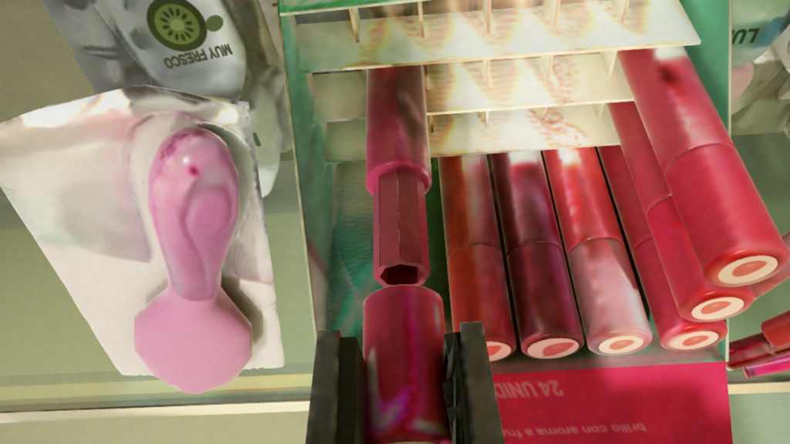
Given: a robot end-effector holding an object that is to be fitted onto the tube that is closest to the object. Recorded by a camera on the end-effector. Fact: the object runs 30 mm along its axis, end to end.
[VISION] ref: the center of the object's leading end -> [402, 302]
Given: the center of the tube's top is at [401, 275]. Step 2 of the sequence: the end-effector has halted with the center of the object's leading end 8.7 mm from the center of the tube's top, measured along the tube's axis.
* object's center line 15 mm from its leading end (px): [405, 370]
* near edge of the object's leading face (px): [402, 283]
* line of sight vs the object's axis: 62.7 deg
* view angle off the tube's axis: 59.7 deg
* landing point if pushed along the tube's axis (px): [401, 268]

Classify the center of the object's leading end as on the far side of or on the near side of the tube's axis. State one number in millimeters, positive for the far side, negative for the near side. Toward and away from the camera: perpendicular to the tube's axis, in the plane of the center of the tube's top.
-3.4

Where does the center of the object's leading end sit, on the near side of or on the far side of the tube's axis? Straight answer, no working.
near side

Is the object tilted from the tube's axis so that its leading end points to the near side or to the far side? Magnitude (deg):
0.4 deg to the near side
